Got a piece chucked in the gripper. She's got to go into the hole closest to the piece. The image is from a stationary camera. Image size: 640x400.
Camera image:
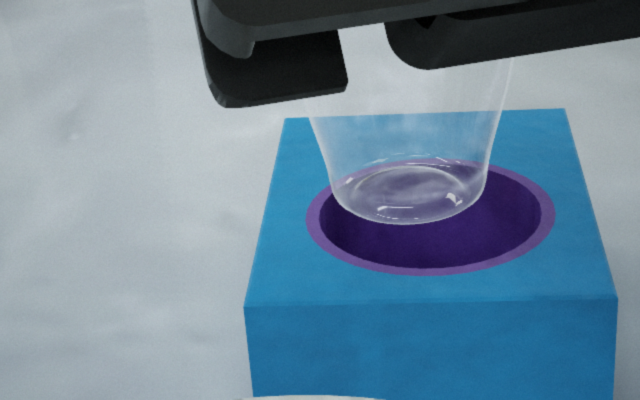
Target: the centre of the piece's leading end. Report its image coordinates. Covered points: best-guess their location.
(408,195)

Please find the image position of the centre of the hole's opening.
(429,212)

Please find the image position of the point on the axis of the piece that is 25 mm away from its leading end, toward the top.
(404,90)

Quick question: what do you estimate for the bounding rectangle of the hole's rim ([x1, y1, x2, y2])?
[318, 163, 541, 268]

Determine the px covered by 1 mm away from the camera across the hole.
2.1

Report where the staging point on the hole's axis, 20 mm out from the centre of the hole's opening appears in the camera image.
(426,129)

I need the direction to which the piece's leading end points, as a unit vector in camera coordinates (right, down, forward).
[0.07, 0.89, 0.45]

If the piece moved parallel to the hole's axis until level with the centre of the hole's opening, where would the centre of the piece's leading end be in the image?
(409,207)

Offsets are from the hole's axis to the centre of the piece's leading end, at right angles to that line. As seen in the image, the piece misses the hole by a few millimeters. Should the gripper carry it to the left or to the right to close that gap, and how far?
To the right, 4 mm

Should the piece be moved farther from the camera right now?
No

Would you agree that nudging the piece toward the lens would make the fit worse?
No

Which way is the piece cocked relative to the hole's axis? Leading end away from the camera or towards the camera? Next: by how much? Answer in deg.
Towards, 0.8°
